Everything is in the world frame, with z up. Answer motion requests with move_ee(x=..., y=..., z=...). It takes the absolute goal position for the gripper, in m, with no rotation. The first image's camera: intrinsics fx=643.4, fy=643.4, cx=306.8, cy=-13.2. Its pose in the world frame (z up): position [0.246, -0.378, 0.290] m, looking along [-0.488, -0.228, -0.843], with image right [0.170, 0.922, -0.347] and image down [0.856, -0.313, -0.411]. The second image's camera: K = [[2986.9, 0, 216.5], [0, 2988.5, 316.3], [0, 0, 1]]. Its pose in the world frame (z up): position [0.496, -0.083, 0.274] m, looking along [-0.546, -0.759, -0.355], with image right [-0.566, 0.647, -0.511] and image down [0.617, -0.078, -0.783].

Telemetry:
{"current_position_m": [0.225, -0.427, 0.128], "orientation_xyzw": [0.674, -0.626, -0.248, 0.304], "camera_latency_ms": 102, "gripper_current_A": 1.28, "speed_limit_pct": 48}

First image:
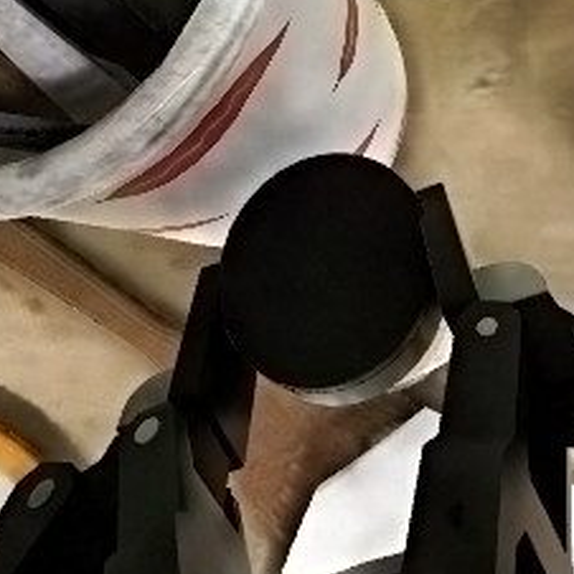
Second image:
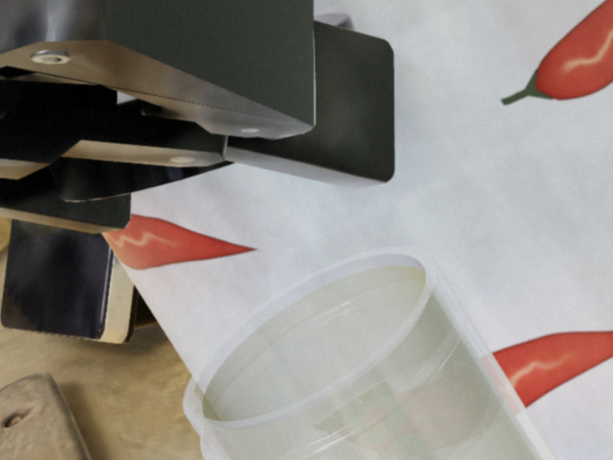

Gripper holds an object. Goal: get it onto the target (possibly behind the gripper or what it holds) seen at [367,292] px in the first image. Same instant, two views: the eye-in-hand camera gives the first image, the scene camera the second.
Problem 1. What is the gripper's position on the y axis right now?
-0.427 m
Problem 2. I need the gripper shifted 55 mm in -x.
move_ee(x=0.170, y=-0.427, z=0.128)
